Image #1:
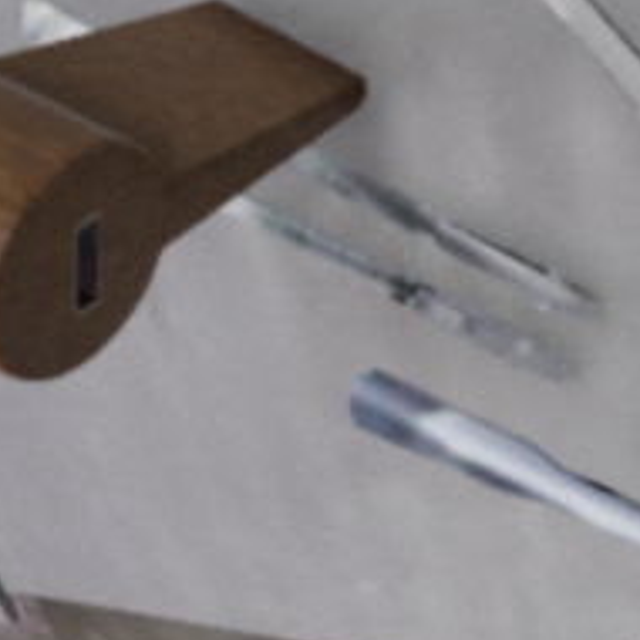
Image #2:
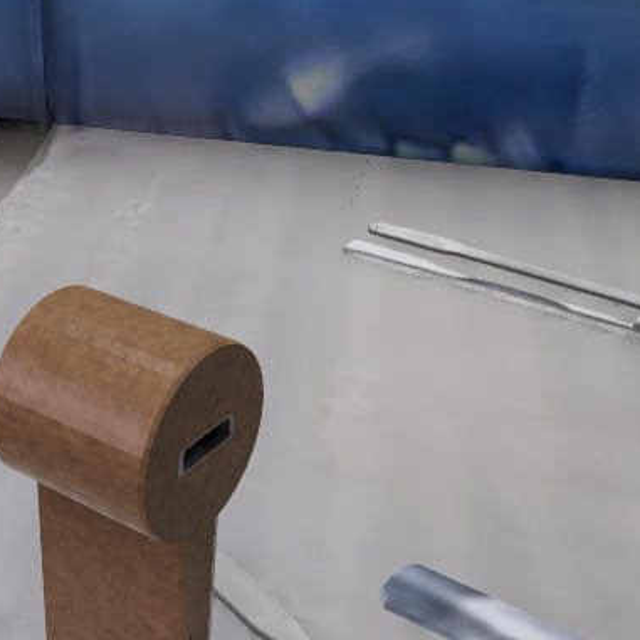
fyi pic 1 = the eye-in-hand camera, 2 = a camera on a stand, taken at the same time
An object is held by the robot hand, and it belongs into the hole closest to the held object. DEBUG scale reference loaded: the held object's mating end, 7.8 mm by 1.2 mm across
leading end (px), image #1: (352, 393)
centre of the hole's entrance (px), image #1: (88, 266)
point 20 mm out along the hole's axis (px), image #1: (289, 361)
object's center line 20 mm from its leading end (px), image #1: (526, 473)
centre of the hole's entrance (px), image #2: (207, 444)
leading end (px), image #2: (390, 579)
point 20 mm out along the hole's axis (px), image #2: (363, 510)
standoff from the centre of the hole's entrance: 25.5 mm
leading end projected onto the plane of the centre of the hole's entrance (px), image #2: (186, 486)
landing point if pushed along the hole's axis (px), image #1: (114, 281)
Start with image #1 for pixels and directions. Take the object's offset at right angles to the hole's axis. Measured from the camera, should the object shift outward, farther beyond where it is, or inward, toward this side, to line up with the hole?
Inward
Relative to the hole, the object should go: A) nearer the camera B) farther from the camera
A
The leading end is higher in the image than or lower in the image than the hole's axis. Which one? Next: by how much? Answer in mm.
0.3 mm lower
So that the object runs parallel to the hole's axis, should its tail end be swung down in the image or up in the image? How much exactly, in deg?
0°
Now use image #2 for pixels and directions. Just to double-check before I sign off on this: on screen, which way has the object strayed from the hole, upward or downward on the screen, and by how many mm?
Downward, 5.4 mm
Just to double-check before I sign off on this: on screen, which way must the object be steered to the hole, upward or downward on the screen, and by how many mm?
Upward, 5.4 mm
